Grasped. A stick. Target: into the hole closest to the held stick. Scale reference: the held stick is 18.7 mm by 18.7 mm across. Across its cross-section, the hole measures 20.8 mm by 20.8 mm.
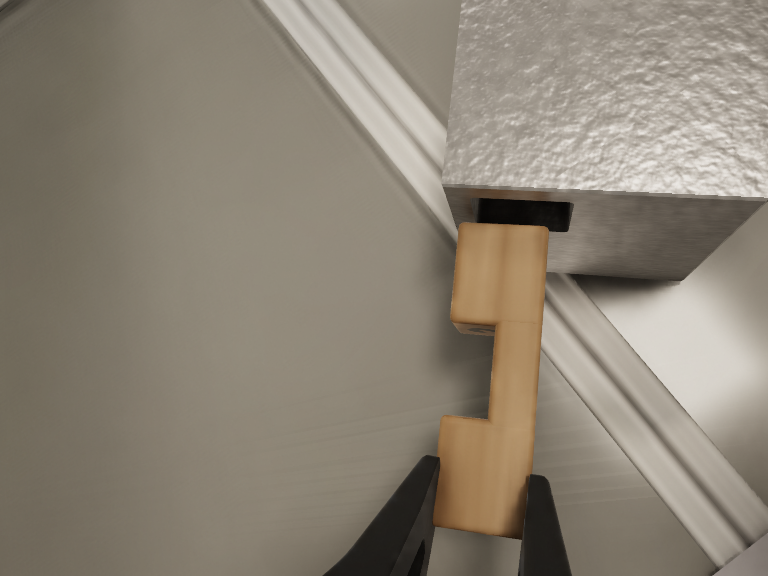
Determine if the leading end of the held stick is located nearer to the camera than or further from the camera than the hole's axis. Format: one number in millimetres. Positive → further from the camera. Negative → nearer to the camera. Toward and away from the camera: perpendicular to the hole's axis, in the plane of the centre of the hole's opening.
+3
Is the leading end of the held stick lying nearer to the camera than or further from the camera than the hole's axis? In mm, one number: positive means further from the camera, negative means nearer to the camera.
+3
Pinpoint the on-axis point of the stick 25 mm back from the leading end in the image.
(495, 347)
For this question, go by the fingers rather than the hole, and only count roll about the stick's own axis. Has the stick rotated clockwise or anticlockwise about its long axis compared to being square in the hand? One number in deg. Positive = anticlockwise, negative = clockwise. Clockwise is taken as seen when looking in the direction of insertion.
0
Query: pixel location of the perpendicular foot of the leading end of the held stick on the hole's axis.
(520, 231)
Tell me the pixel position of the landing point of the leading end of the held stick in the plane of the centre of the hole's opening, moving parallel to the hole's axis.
(506, 219)
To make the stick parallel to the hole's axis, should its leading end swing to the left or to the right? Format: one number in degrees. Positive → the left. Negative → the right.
-1
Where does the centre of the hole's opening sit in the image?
(521, 215)
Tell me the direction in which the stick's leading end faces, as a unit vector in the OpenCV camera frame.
[0.11, -0.98, 0.18]
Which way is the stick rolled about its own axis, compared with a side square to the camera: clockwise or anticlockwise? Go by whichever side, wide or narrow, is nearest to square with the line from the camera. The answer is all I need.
Anticlockwise
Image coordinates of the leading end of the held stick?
(504, 235)
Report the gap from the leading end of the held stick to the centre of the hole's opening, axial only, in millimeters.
4
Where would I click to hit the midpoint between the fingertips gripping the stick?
(483, 484)
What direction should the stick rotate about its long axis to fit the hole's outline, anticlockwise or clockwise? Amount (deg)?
0°
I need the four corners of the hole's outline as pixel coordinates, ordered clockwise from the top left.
(469, 197), (574, 202), (568, 232), (476, 227)
